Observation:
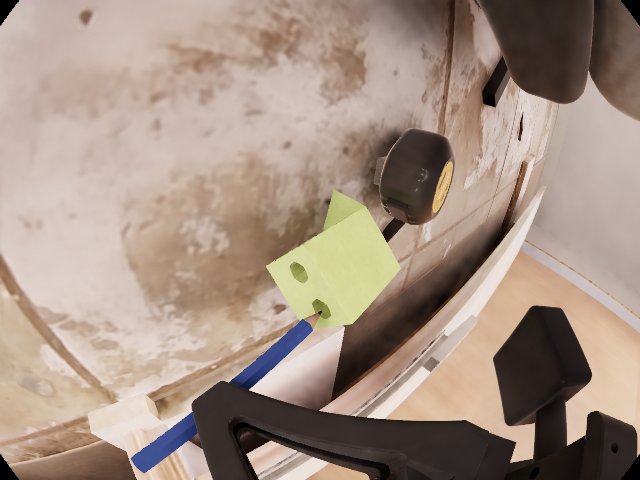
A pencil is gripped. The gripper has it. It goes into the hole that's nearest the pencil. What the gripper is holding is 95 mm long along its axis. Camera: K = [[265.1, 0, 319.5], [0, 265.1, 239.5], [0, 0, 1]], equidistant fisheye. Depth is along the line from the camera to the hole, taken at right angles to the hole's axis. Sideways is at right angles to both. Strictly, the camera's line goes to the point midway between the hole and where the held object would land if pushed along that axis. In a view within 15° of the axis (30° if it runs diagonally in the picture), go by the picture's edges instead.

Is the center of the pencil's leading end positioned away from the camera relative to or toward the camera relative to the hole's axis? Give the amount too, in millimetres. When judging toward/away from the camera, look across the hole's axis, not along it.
Toward, 2.8 mm
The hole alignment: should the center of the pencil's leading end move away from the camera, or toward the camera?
Away
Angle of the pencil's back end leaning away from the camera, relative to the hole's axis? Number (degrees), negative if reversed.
-0.1
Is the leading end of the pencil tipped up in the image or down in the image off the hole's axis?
Up
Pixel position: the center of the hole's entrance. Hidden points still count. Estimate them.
(321, 309)
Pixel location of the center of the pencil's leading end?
(322, 310)
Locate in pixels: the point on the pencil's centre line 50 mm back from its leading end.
(234, 389)
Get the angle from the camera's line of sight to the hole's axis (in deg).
56.2 degrees
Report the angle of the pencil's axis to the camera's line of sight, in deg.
56.2 degrees
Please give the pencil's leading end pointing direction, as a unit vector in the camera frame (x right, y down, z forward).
[0.60, -0.41, 0.68]
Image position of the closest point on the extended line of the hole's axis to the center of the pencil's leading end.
(318, 311)
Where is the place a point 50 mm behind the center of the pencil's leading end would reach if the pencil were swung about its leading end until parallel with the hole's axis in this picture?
(231, 386)
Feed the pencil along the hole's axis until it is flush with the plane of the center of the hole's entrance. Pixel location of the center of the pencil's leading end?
(325, 308)
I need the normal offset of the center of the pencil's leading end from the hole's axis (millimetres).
2.9 mm
